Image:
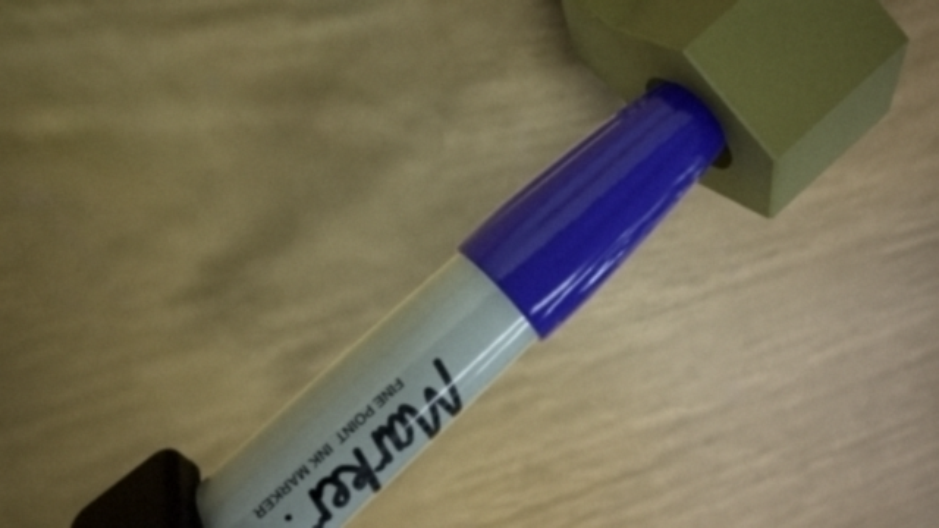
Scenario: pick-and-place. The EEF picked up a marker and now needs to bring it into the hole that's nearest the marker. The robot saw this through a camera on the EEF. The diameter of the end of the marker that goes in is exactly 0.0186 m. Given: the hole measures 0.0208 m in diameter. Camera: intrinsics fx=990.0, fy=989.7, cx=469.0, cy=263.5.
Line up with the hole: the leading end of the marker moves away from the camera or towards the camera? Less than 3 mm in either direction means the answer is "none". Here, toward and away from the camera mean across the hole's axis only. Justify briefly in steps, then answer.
Leading end at (692, 115), hole at (687, 123)
Gap along the axis ≈ 0.8 mm
Pushed straight in, it lands at (695, 112)
Its miss has a component of 13.5 px towards the camera
Scale that way ≈ 2.02 px/mm
Offset = 13.5 / 2.02 = 6.7 mm
So: away
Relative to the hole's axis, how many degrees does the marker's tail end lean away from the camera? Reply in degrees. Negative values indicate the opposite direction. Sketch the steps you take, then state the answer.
If it were straight, the marker would be seen about 71° from end-on
It's seen about 69° from end-on
Its tail end leans 71 - 69 = 2° towards the camera, so its leading end points away from the camera
So: -2
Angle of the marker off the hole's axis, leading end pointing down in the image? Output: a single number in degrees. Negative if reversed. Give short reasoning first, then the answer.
Leading end at (692, 115)
50 mm back along its center line: (472, 318)
If it were straight, that would be at (469, 315)
The difference has a component of 4.0 px down in the image
At about 6.17 px/mm, that's 4.0 / 6.17 = 0.6 mm
Its tail end leans asin(0.6 / 50) = 1° that way, so its leading end points up in the image
So: -1
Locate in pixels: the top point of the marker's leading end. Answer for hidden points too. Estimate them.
(660, 81)
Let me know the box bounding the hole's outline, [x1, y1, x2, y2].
[645, 77, 732, 168]
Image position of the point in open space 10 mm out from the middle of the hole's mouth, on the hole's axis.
(645, 161)
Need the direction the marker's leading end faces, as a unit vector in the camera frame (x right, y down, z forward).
[0.73, -0.67, 0.10]
